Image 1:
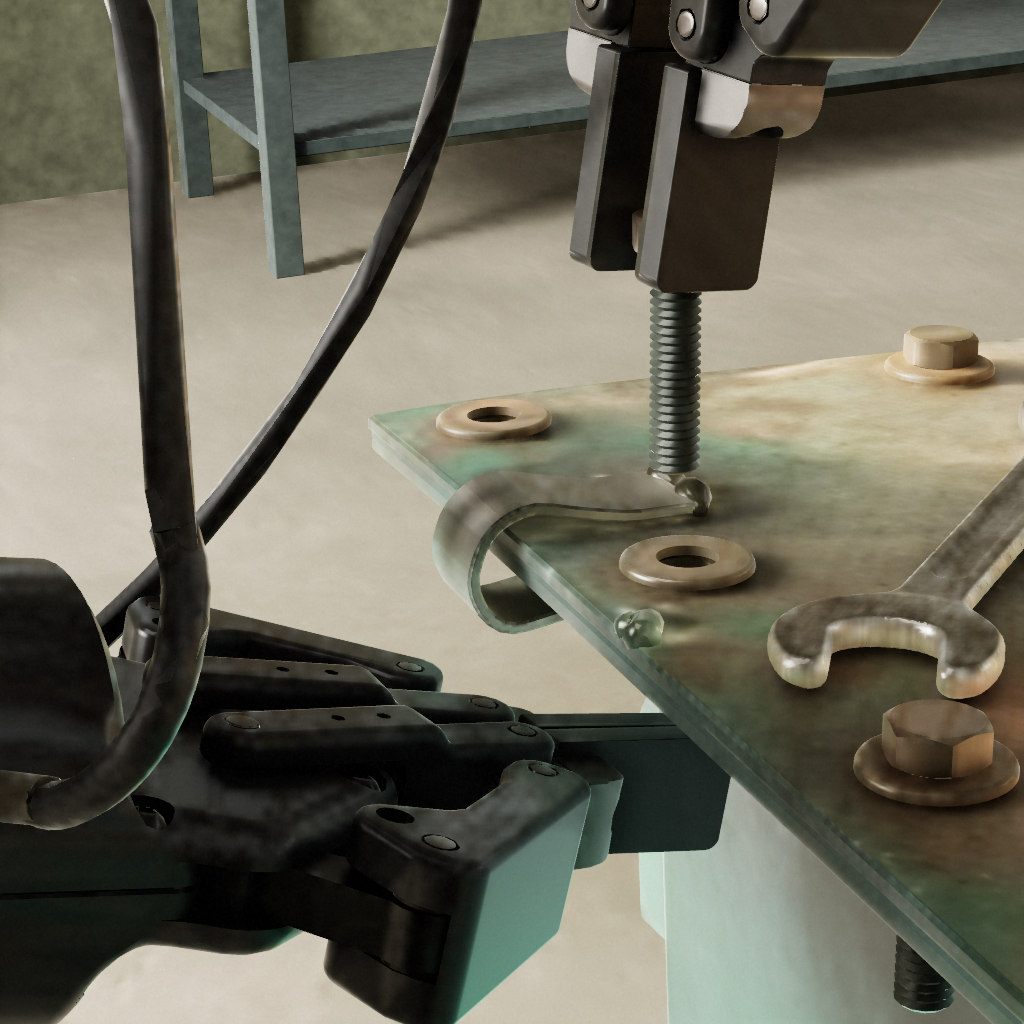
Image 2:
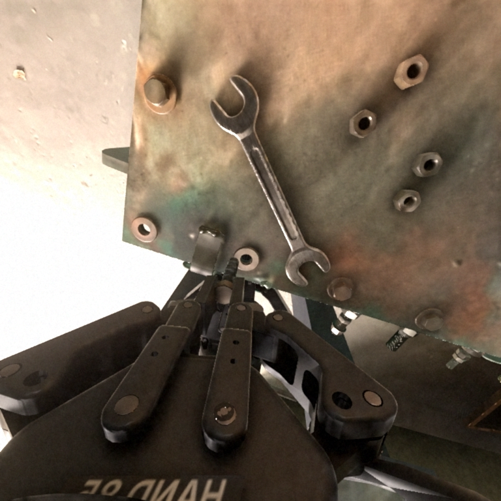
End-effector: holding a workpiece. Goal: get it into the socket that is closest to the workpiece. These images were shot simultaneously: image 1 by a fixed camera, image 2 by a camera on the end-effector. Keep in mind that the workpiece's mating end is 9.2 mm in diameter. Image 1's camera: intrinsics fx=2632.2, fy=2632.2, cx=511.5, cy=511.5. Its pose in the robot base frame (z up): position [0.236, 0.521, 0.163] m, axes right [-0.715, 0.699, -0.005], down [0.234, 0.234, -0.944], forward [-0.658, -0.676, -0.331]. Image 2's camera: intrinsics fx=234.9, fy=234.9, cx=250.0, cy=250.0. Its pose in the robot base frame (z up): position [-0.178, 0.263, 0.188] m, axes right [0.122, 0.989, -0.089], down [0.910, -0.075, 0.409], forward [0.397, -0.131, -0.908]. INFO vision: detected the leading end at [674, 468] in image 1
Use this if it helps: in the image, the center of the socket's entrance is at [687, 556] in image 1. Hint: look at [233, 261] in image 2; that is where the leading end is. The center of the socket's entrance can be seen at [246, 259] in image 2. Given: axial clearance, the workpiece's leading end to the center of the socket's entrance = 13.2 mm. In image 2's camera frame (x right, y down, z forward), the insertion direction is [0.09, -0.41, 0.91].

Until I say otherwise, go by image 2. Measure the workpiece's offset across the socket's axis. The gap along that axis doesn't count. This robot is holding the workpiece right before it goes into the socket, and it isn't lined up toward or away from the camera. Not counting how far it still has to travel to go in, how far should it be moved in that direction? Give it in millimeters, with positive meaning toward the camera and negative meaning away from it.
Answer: -1.8 mm
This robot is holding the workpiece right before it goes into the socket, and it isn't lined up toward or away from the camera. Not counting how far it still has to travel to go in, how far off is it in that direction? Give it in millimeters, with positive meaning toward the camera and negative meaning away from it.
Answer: +1.8 mm
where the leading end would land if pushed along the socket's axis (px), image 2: [236, 254]
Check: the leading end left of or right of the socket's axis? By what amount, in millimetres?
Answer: left, 9.8 mm
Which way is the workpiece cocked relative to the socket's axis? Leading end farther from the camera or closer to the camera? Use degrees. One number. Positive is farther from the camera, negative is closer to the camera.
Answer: -1
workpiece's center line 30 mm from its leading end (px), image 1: [675, 305]
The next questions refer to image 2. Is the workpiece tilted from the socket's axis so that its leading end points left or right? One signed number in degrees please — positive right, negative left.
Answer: -1
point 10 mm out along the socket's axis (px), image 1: [688, 503]
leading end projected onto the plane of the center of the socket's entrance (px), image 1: [673, 538]
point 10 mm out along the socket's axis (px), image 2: [245, 264]
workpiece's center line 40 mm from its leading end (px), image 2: [225, 289]
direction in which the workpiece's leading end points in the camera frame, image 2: [0.08, -0.43, 0.90]
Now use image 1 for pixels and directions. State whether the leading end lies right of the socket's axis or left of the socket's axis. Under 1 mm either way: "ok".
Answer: left
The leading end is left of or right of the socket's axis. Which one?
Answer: left
